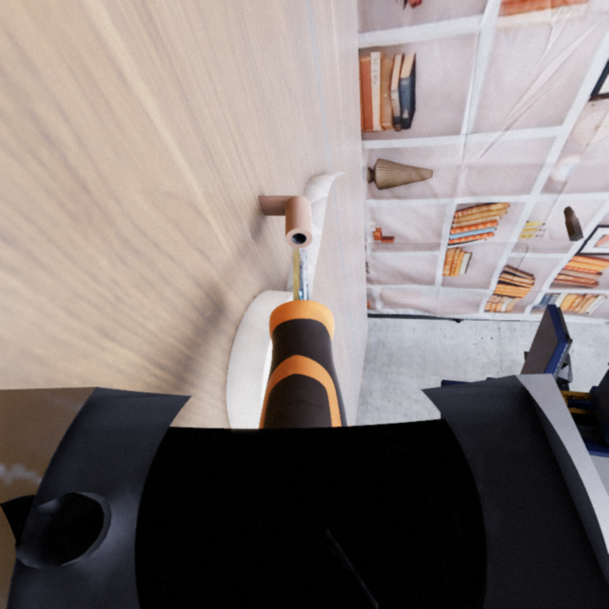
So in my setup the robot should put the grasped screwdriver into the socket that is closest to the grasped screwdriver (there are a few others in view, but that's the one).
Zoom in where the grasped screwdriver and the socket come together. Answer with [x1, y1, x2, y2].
[250, 220, 350, 320]
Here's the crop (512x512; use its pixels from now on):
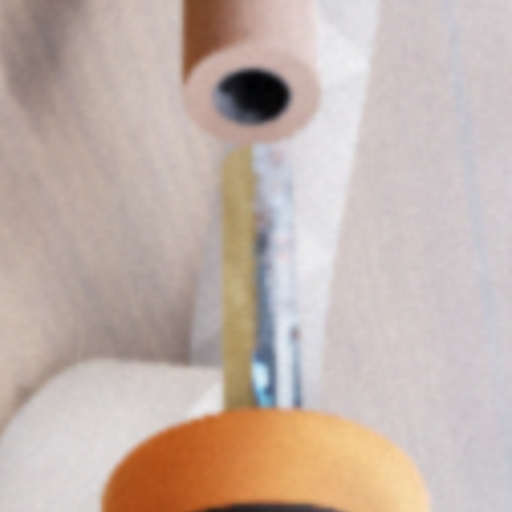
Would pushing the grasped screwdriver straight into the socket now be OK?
No. Swing the grasped screwdriver's tail end 5 degrees farther from the camera, pivoting on its leading end. Move the grasped screwdriver 1 mm closer to the camera. Then push it straight in.
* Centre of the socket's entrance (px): (252, 97)
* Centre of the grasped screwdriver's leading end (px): (256, 169)
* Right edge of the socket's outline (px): (289, 96)
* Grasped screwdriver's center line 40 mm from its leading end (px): (263, 431)
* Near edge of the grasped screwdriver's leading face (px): (256, 142)
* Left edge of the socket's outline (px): (215, 97)
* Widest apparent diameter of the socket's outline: 74 px
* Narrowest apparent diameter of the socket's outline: 53 px
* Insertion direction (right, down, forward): [-0.03, -0.83, 0.55]
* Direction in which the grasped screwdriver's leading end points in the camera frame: [-0.03, -0.78, 0.63]
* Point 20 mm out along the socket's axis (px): (255, 220)
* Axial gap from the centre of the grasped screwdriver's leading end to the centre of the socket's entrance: 12 mm
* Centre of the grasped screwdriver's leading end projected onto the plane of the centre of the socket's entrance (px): (254, 100)
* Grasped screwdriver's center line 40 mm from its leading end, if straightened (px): (263, 452)
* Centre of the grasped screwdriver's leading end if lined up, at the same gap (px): (253, 166)
